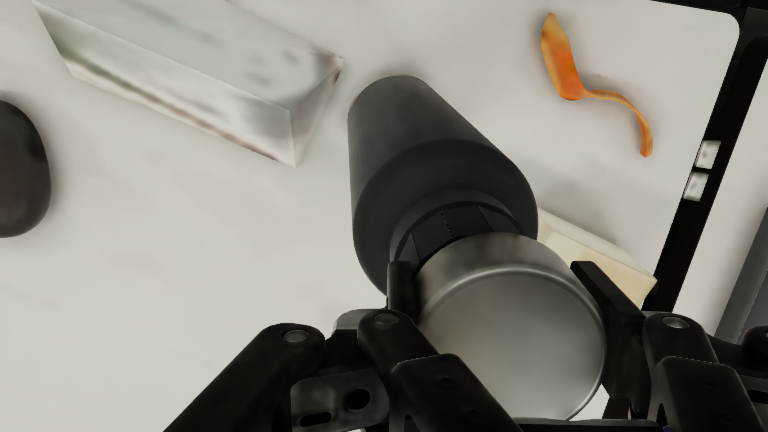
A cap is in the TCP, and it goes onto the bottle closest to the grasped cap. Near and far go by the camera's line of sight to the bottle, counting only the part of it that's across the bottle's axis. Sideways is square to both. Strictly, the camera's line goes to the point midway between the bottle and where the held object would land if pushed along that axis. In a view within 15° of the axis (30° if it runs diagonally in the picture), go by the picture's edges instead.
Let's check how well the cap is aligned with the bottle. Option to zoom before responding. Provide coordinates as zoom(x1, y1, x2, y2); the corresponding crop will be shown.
zoom(380, 162, 650, 432)
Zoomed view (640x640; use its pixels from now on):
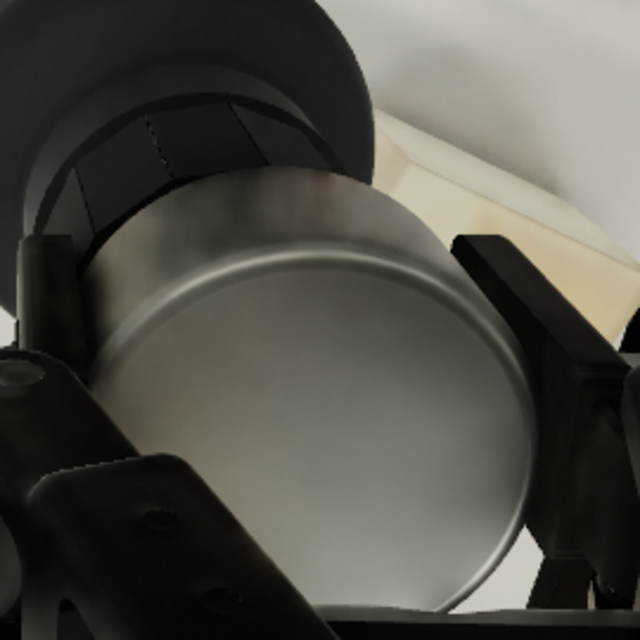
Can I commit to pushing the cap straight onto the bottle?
No. Swing the cap's tail end 4 deg to the right and 6 deg further from the camera, pivoting on its leading end. Shift the cap 1.9 mm to the left and 2.6 mm nearer to the camera. Then guide it straight on.
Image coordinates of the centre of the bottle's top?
x=233, y=329
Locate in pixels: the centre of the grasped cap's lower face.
x=266, y=362
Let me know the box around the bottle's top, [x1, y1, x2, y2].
[58, 167, 404, 477]
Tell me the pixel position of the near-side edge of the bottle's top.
x=163, y=184
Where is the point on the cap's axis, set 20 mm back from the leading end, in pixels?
x=296, y=448
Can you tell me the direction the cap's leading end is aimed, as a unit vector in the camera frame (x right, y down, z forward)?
[0.03, -0.29, 0.96]
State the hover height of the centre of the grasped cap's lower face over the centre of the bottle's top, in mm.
5.5 mm
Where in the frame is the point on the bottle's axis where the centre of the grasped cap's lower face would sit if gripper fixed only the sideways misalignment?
x=244, y=352
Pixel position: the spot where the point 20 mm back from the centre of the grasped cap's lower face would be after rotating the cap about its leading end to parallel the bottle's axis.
x=315, y=460
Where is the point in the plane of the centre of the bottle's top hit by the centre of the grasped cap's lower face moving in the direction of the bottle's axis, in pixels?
x=255, y=338
